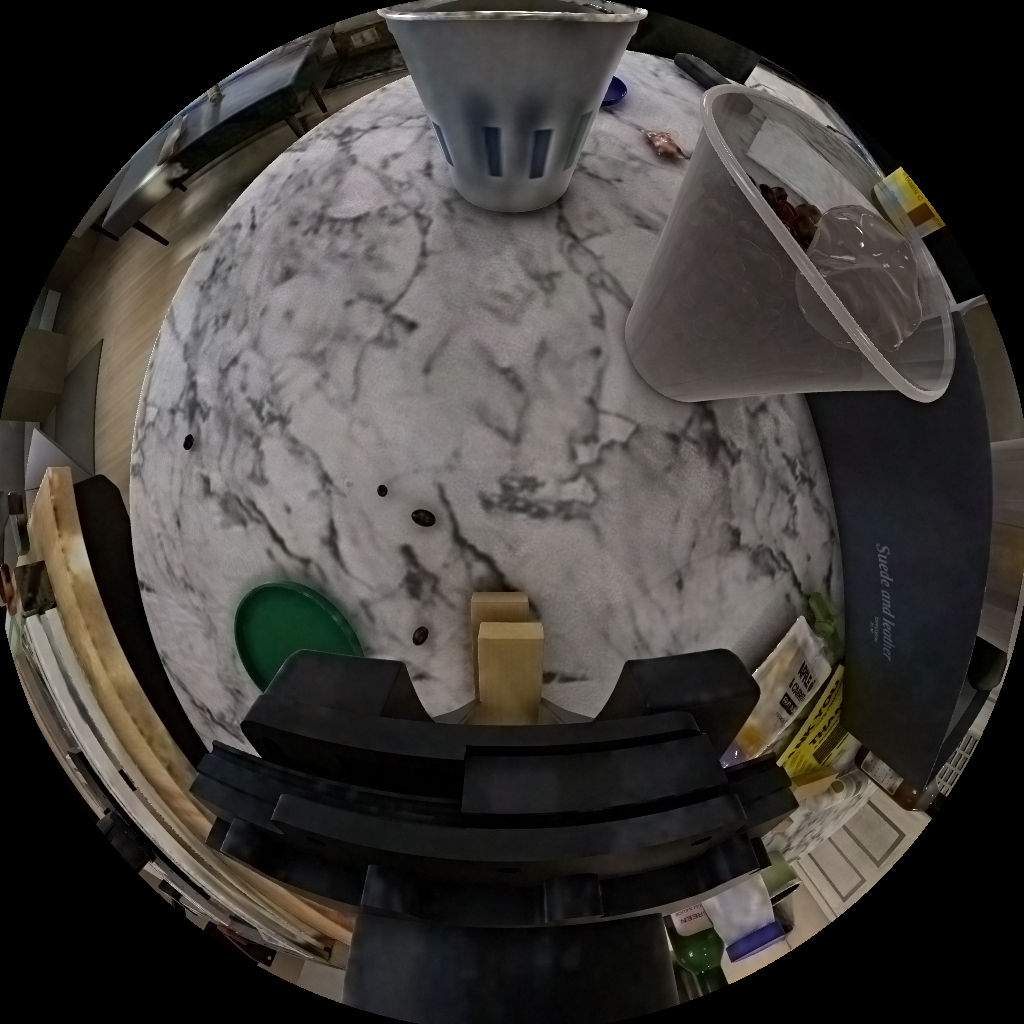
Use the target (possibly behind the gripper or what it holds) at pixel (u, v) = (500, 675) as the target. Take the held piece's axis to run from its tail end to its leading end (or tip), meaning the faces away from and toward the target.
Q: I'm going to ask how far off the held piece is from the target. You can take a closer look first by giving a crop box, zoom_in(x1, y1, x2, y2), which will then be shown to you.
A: zoom_in(370, 590, 610, 830)
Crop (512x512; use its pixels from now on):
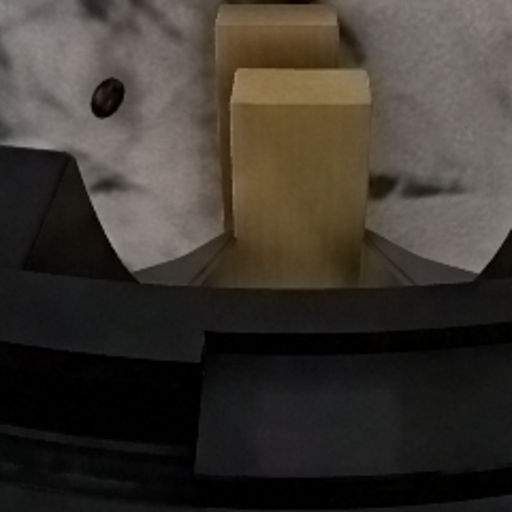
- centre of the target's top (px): [278, 183]
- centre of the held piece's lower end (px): [299, 221]
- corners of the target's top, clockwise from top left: [212, 23], [340, 23], [335, 309], [226, 309]
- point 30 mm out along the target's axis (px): [276, 265]
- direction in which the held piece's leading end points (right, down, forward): [0.00, -0.14, 0.99]
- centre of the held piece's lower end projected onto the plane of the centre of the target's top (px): [298, 203]

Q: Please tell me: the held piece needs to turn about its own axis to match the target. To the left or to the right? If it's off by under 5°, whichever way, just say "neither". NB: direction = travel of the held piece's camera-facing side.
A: neither

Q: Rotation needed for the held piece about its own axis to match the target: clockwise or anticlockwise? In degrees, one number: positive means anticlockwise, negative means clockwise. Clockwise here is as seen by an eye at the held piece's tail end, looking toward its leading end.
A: 1

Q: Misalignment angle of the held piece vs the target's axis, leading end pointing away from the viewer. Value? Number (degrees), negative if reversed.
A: -3

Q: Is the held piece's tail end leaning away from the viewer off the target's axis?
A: yes

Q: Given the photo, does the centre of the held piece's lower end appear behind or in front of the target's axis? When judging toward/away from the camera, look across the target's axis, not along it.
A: behind

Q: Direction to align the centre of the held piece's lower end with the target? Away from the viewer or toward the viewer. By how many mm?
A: 6 mm toward

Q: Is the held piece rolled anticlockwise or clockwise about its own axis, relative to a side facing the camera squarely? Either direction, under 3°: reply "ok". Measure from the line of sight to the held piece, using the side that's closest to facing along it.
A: ok
